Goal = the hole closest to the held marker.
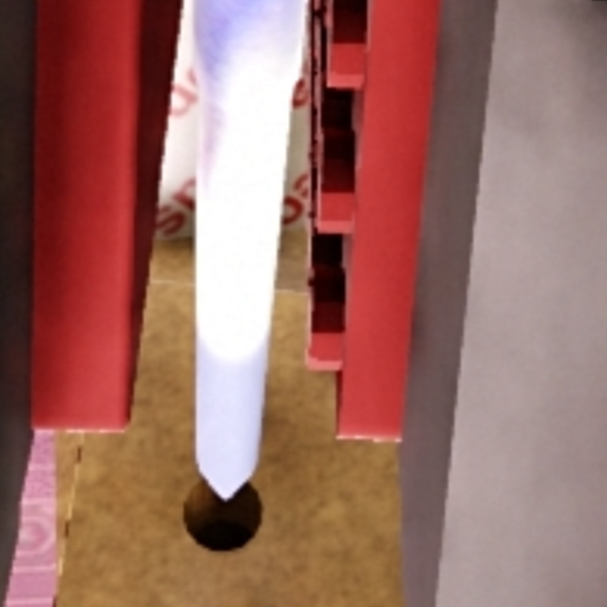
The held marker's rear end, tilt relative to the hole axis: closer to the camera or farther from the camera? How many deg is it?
closer, 7.7°

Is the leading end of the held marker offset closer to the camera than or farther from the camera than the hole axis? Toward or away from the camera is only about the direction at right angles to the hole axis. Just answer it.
farther

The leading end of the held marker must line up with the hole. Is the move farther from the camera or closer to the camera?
closer
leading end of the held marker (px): (225,491)
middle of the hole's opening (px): (223,512)
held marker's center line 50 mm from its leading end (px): (232,344)
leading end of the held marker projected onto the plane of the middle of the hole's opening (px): (225,501)
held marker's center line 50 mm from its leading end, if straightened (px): (225,280)
